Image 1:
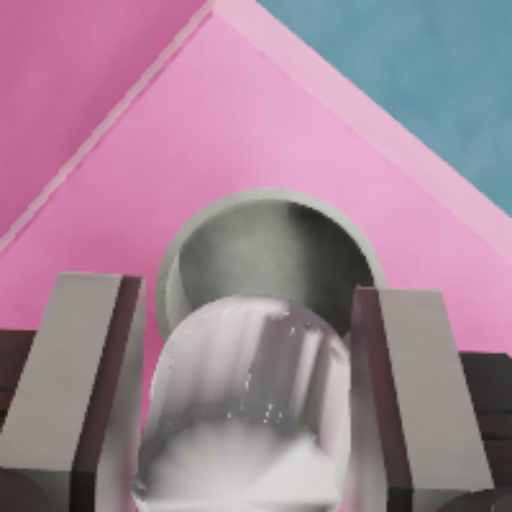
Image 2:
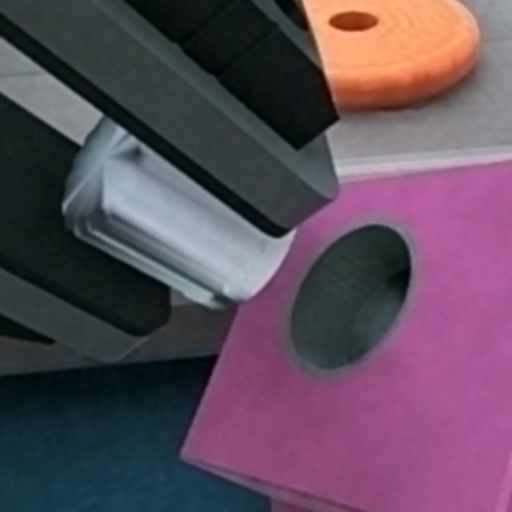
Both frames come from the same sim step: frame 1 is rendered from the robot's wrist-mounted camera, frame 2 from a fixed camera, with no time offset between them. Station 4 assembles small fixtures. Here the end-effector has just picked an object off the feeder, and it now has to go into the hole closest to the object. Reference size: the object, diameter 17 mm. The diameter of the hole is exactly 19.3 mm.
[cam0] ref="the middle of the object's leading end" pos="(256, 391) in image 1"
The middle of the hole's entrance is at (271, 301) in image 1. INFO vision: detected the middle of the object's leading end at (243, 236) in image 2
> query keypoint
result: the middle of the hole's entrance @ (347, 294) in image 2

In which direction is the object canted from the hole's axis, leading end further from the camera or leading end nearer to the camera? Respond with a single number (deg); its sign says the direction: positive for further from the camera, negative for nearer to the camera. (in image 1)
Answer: -4

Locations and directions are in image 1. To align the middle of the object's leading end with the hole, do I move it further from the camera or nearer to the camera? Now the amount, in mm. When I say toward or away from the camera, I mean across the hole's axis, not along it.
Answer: 1.6 mm nearer

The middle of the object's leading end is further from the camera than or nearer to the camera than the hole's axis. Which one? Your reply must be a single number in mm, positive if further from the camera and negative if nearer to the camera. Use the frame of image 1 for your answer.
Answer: 1.6
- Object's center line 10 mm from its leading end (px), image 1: (244, 448)
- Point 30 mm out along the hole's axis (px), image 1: (246, 435)
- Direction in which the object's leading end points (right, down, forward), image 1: [0.09, -0.20, 0.98]
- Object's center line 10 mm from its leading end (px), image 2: (170, 194)
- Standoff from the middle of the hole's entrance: 17.3 mm
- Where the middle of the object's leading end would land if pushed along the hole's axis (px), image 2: (349, 304)
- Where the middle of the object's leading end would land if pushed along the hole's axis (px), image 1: (269, 318)
